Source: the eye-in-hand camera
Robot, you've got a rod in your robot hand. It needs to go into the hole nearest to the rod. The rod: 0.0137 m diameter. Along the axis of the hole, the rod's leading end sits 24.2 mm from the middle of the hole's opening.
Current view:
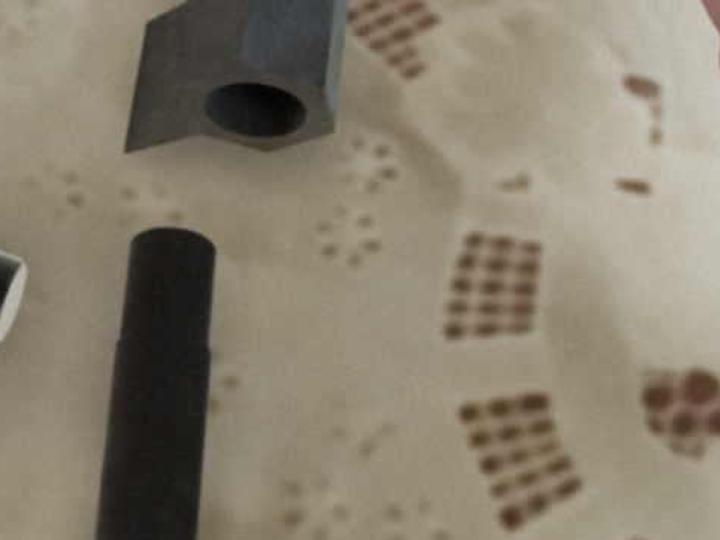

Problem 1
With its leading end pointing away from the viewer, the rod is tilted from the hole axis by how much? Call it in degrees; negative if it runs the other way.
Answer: 1

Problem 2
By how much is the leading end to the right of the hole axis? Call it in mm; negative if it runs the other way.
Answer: -9.2

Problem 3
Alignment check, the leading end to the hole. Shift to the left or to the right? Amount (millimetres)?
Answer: 9.2 mm right

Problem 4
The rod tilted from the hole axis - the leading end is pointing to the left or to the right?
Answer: Left

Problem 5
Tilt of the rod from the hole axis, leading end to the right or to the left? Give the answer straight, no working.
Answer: Left

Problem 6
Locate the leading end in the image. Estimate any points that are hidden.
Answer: (173, 244)

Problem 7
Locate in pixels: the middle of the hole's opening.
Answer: (254, 111)

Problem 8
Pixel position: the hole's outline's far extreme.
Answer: (249, 136)

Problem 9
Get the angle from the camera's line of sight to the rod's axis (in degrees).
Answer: 65

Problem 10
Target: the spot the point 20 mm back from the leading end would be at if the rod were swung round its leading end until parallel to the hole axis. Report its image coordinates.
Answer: (153, 372)

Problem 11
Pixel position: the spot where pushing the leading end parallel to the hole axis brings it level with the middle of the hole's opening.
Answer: (195, 103)

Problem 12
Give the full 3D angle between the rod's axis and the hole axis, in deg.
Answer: 3
